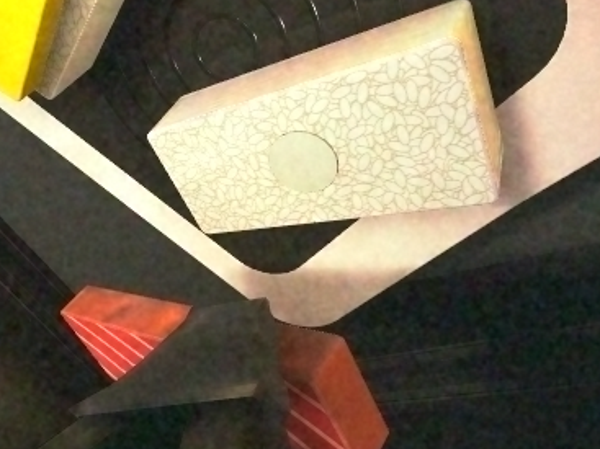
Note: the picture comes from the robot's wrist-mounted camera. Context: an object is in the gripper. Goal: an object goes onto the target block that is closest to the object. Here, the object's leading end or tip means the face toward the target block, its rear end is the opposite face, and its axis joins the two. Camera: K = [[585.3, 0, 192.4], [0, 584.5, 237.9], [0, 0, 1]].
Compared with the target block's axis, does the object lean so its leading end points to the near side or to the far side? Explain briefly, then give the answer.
Leading end at (212, 344)
10 mm back along its center line: (184, 379)
If it were straight, that would be at (193, 381)
The difference has a component of 4.3 px to the far side
At about 2.49 px/mm, that's 4.3 / 2.49 = 1.7 mm
Its rear end leans asin(1.7 / 10) = 10° that way, so its leading end points to the near side
=> Near side
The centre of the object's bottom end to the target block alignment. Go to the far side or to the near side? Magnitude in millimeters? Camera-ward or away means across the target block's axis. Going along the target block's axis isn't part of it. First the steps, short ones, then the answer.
Leading end at (212, 344), target block at (303, 165)
Gap along the axis ≈ 36.4 mm
Pushed straight on, it lands at (266, 237)
Its miss has a component of 80.4 px to the far side
Scale that way ≈ 3.17 px/mm
Offset = 80.4 / 3.17 = 25.4 mm
=> Near side, 25.4 mm
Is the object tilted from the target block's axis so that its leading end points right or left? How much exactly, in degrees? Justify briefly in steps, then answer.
Leading end at (212, 344)
10 mm back along its center line: (184, 379)
If it were straight, that would be at (193, 381)
The difference has a component of 9.2 px left
At about 4.93 px/mm, that's 9.2 / 4.93 = 1.9 mm
Its rear end leans asin(1.9 / 10) = 11° that way, so its leading end points right
=> Right, 11°
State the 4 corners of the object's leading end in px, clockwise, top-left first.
(87, 282), (345, 333), (392, 432), (135, 350)
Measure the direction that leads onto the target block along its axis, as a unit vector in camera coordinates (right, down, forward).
[0.40, -0.63, 0.67]
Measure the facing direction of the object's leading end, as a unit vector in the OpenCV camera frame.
[0.59, -0.63, 0.49]
